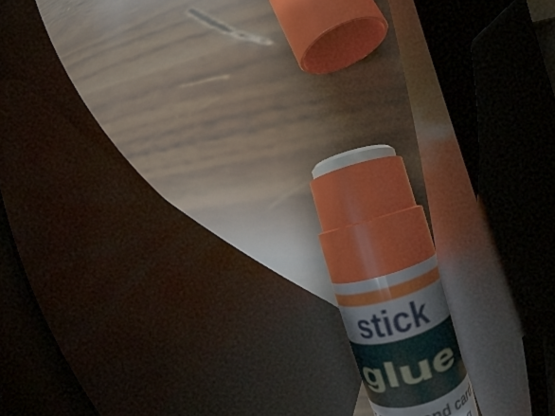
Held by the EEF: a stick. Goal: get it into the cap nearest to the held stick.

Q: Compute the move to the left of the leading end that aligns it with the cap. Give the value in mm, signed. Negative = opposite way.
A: -11

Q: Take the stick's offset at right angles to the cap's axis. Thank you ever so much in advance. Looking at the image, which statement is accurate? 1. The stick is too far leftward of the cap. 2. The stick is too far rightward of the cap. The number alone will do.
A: 1

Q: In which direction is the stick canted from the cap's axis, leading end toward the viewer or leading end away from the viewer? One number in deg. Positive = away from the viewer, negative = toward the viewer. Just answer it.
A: +1

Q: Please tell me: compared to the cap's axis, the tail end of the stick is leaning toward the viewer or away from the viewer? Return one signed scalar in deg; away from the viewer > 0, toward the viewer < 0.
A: -1

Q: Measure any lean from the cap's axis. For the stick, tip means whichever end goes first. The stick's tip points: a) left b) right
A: b

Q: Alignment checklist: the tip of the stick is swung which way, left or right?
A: right

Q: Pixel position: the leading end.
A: (352, 157)

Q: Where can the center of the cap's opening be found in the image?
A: (345, 47)

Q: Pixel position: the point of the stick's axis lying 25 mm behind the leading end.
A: (380, 256)

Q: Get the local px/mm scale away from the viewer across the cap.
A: 1.6

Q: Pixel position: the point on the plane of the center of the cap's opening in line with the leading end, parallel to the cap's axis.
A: (307, 65)

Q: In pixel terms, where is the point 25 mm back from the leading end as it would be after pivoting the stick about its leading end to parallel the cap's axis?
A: (397, 250)

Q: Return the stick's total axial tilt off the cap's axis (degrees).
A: 10
